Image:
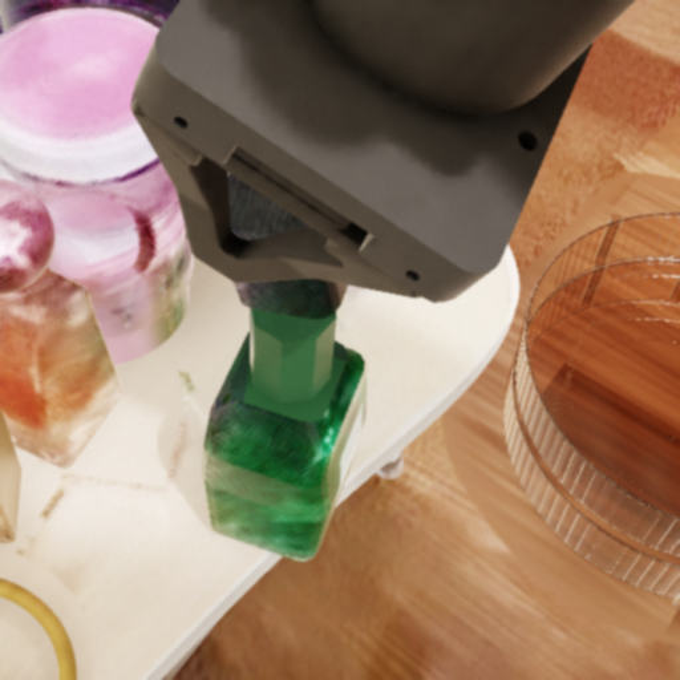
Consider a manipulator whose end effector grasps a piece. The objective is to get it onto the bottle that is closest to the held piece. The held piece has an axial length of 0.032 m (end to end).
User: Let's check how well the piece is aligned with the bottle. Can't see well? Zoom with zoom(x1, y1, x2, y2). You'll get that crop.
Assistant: zoom(170, 150, 380, 360)
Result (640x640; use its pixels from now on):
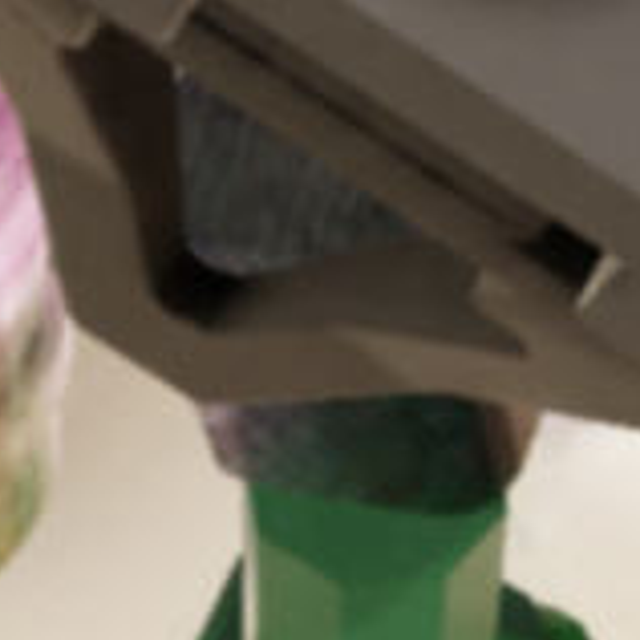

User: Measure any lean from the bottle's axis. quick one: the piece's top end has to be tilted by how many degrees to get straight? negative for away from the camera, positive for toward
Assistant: -2°

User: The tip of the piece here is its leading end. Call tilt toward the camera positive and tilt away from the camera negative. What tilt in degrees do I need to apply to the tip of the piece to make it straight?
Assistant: +2°

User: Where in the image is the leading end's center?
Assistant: (397, 359)

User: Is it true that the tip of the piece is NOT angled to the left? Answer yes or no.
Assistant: yes

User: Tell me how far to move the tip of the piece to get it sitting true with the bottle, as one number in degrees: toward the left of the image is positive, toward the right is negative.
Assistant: 13°

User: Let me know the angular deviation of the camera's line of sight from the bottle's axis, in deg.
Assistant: 38°

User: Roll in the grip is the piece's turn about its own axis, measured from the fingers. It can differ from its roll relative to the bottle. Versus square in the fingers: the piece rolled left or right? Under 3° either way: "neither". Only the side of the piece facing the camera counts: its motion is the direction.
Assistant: Right

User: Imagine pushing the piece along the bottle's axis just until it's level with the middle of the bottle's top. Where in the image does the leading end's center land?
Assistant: (393, 427)

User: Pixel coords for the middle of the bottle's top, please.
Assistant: (375, 479)

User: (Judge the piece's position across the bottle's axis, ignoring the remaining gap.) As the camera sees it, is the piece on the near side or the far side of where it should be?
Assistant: the far side

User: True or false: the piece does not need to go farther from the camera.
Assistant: True

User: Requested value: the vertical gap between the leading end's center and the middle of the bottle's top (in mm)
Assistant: 9 mm

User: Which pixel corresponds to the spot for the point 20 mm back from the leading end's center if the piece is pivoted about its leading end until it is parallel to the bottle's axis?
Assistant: (407, 203)
